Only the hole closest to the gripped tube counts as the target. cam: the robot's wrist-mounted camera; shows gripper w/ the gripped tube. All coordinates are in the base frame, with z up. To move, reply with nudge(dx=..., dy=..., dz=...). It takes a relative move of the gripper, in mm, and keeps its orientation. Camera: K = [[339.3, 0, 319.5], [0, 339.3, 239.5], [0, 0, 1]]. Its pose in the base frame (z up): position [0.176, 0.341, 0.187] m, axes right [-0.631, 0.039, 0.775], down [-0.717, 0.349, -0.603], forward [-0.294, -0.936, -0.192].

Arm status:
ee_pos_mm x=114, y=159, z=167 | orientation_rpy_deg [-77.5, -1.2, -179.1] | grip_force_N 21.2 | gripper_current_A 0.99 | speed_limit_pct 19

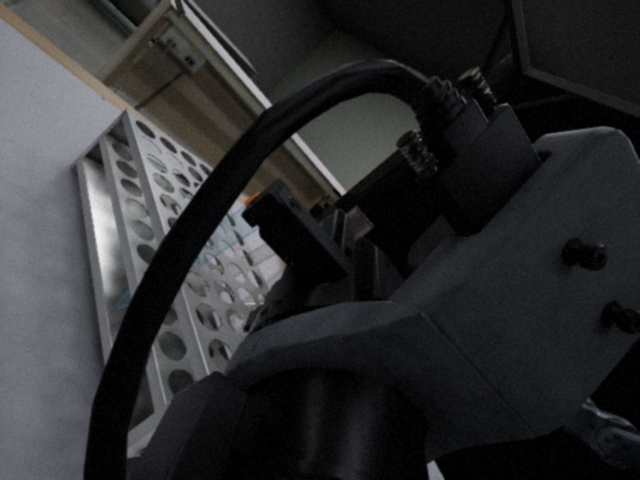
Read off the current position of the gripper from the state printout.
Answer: x=114, y=159, z=167
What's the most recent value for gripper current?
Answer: 0.99 A
